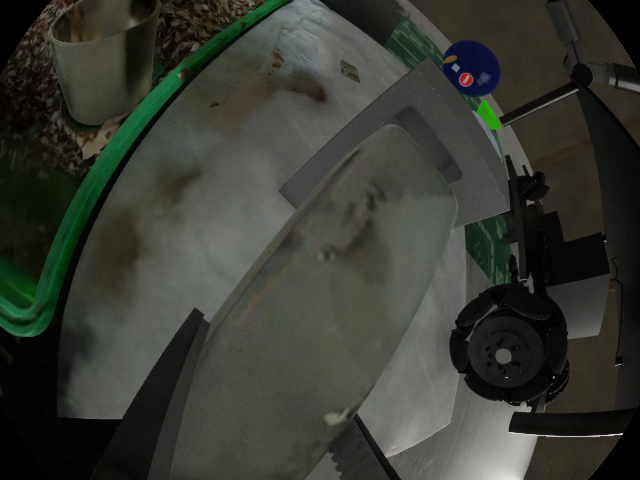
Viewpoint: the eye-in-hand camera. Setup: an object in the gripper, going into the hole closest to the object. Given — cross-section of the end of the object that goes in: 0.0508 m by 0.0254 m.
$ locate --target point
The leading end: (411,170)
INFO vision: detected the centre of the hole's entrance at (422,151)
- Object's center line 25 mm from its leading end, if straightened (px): (395,205)
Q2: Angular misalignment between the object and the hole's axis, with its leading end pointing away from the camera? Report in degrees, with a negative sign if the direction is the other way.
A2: -8.6
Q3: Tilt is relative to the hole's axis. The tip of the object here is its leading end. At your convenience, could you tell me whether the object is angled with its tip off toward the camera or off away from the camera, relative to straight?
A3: Toward
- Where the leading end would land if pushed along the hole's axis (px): (425,137)
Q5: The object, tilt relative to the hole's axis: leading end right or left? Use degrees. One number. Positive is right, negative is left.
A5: 3.3
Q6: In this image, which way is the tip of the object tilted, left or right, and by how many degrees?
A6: Right, 3.3 degrees
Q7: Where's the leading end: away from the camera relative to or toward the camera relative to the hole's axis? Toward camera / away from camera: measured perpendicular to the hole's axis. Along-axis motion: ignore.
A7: Toward
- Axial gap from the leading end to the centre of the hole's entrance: 35.3 mm
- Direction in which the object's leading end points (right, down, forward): [0.55, -0.76, 0.36]
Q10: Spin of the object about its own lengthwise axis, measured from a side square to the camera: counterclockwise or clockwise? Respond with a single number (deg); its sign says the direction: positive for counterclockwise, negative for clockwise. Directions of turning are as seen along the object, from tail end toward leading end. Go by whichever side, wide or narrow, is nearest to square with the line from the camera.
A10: -27.7
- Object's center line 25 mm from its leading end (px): (389,209)
